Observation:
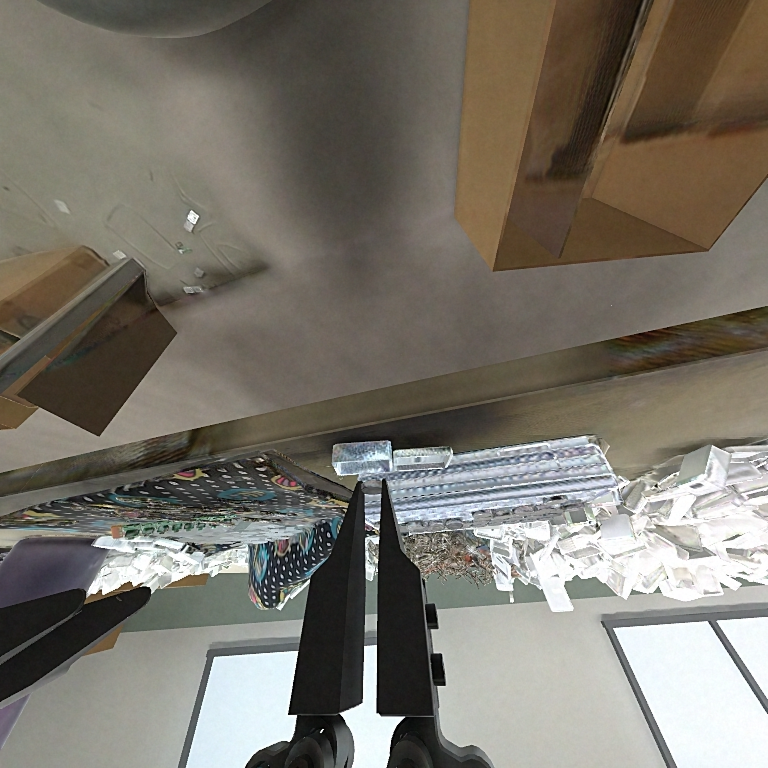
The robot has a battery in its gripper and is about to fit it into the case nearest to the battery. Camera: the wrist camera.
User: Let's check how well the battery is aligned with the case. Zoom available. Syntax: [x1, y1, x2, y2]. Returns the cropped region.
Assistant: [280, 400, 420, 540]
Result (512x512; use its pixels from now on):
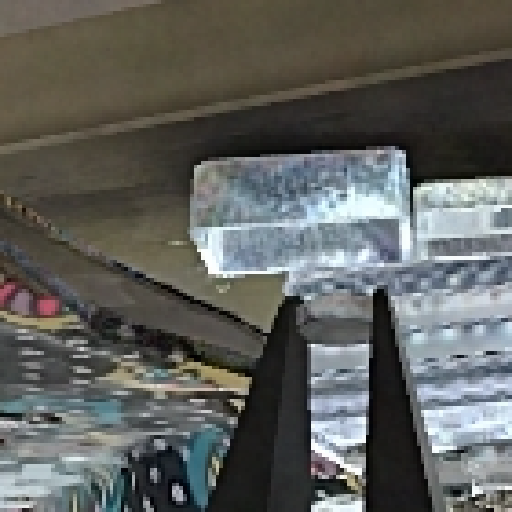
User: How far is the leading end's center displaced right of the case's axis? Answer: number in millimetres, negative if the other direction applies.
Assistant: 4
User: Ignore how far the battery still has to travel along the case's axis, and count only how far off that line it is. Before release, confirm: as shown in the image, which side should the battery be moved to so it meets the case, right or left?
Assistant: Left
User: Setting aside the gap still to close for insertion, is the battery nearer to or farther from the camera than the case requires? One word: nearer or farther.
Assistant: nearer
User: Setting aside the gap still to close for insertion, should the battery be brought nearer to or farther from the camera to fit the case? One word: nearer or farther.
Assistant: farther
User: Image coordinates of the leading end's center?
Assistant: (342, 305)
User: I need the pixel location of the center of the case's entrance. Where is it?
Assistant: (306, 246)
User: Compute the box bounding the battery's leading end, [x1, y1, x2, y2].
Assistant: [294, 288, 390, 320]
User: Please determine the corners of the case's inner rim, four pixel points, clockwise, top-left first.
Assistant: (199, 231), (400, 217), (402, 260), (221, 273)
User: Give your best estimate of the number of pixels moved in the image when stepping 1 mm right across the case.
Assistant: 7.7
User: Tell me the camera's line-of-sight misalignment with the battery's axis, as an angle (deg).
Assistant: 71.8
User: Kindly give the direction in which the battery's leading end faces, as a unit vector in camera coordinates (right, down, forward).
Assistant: [-0.05, -0.76, 0.65]
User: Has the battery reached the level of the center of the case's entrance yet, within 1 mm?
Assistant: No
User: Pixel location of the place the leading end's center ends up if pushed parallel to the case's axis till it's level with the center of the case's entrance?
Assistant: (340, 233)
